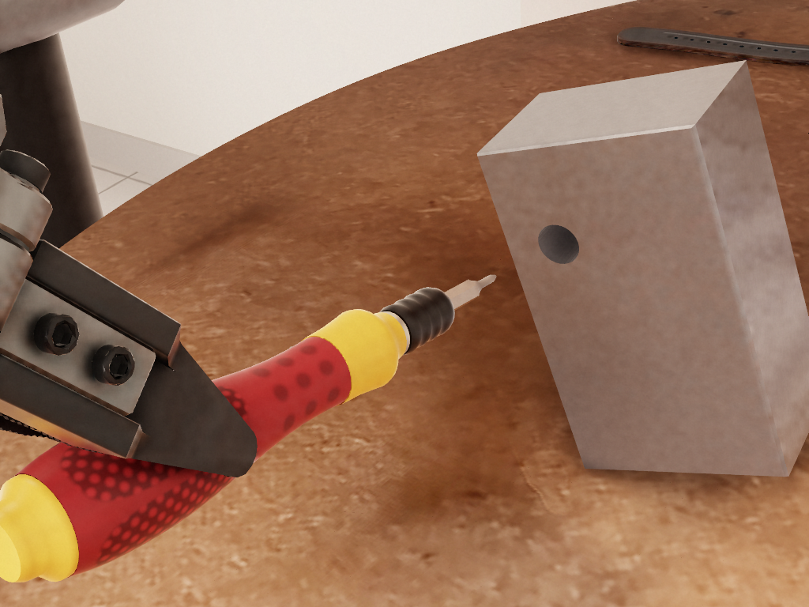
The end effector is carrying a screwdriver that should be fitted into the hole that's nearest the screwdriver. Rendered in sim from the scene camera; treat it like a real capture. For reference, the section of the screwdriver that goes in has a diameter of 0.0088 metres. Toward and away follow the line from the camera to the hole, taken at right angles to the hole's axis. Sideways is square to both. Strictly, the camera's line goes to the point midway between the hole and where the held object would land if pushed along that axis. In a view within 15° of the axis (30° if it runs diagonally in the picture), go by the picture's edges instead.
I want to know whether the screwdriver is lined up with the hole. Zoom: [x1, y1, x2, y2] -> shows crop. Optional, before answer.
[370, 150, 660, 440]
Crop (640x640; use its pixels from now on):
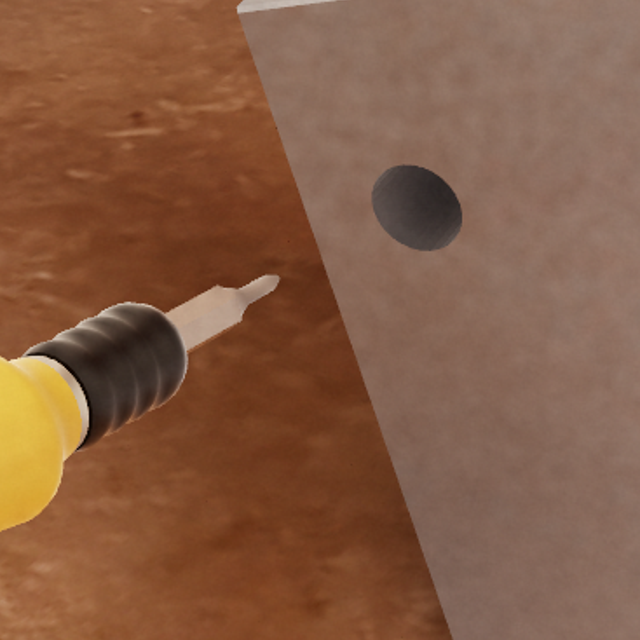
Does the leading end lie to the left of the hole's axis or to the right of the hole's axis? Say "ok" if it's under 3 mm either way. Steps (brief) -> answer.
Leading end at (277, 278), hole at (416, 208)
Gap along the axis ≈ 20.7 mm
Pushed straight in, it lands at (367, 176)
Its miss has a component of 57.9 px to the left
Scale that way ≈ 9.86 px/mm
Offset = 57.9 / 9.86 = 5.9 mm
=> Left
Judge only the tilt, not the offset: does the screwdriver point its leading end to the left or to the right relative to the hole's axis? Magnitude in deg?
13 deg right
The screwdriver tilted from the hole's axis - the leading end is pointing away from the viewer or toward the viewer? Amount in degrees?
3 deg away
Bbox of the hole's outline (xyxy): [371, 164, 462, 250]
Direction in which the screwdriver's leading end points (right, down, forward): [0.62, -0.33, 0.71]
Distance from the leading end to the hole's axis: 6.0 mm
